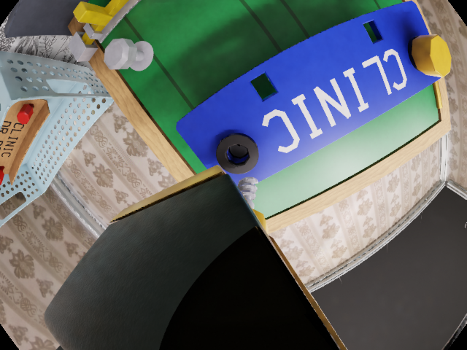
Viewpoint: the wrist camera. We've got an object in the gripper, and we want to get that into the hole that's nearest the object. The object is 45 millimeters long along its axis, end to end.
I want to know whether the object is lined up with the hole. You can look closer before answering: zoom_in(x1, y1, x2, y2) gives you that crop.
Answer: zoom_in(190, 120, 290, 220)
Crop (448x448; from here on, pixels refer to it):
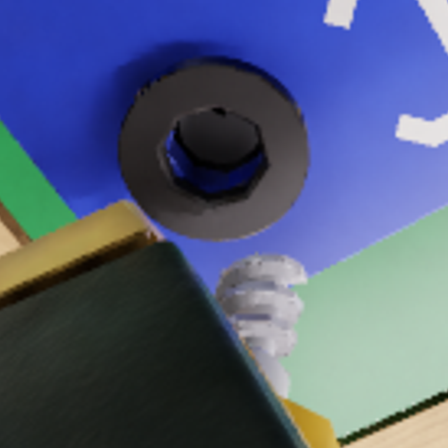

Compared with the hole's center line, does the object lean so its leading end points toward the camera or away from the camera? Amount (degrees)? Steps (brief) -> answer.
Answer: If it were straight, the object would be seen about 31° from end-on
It's seen about 40° from end-on
Its tail end leans 40 - 31 = 9° away from the camera, so its leading end points toward the camera
=> 9° toward

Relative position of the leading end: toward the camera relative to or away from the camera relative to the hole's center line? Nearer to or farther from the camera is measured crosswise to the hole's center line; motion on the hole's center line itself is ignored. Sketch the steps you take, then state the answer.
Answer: Leading end at [264, 271], hole at [212, 157]
Gap along the axis ≈ 9.7 mm
Pushed straight in, it lands at [266, 233]
Its miss has a component of 70.0 px away from the camera
Scale that way ≈ 7.16 px/mm
Offset = 70.0 / 7.16 = 9.8 mm
=> away

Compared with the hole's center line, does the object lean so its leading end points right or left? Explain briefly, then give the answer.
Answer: Leading end at [264, 271]
10 mm back along its center line: [251, 329]
If it were straight, that would be at [262, 318]
The difference has a component of 10.0 px left
At about 9.14 px/mm, that's 10.0 / 9.14 = 1.1 mm
Its tail end leans asin(1.1 / 10) = 6° that way, so its leading end points right
=> right
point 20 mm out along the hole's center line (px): [198, 233]
